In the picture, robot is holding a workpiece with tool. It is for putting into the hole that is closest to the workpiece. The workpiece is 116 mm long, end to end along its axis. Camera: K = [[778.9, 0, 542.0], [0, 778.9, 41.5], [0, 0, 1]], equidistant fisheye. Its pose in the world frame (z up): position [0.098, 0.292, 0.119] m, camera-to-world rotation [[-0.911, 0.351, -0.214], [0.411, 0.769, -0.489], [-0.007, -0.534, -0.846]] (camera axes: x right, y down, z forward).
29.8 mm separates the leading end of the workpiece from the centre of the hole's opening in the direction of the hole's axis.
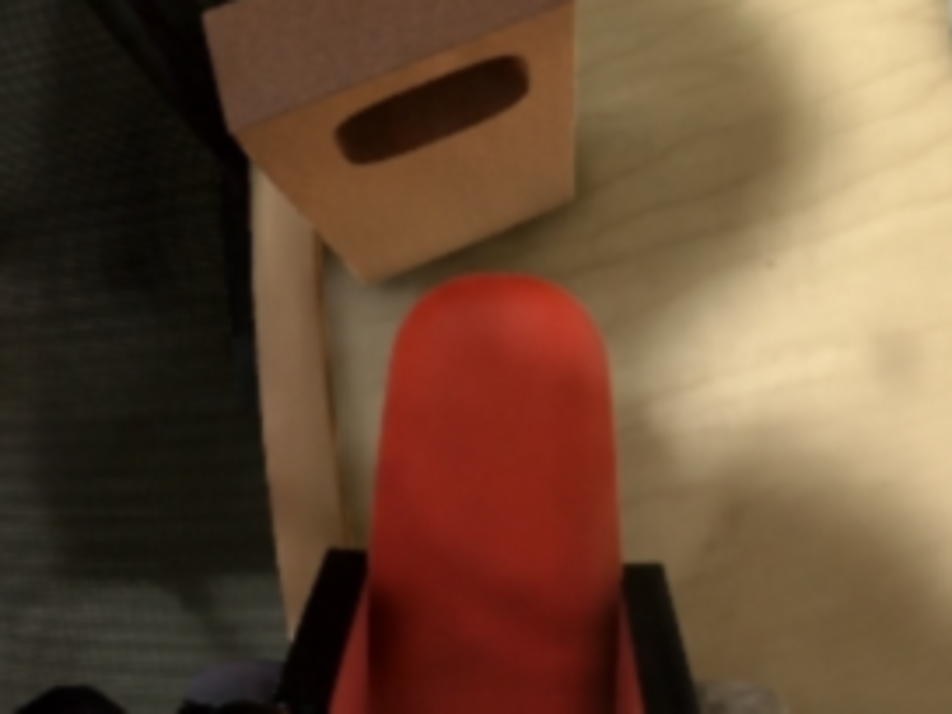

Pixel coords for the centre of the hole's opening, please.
[434, 112]
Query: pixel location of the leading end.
[503, 275]
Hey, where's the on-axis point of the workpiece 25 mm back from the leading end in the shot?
[498, 429]
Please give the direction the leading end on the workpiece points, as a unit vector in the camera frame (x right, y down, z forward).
[0.02, -0.92, 0.40]
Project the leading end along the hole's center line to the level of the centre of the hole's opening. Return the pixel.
[437, 124]
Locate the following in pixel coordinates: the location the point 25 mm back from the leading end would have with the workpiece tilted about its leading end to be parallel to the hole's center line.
[568, 415]
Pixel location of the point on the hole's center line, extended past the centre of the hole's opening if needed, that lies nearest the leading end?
[502, 267]
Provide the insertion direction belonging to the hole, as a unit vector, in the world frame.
[0.00, -1.00, 0.00]
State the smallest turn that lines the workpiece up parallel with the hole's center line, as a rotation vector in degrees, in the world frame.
[9, 0, 26]
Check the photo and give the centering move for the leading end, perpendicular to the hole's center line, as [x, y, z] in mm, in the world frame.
[-0.2, 0.0, 4.6]
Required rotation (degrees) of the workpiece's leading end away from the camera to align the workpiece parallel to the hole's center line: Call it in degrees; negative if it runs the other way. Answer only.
8
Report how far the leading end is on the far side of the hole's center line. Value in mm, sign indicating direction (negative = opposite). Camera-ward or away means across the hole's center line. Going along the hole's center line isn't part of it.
5
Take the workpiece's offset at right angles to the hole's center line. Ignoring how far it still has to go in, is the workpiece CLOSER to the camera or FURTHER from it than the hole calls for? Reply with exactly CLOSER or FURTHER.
FURTHER
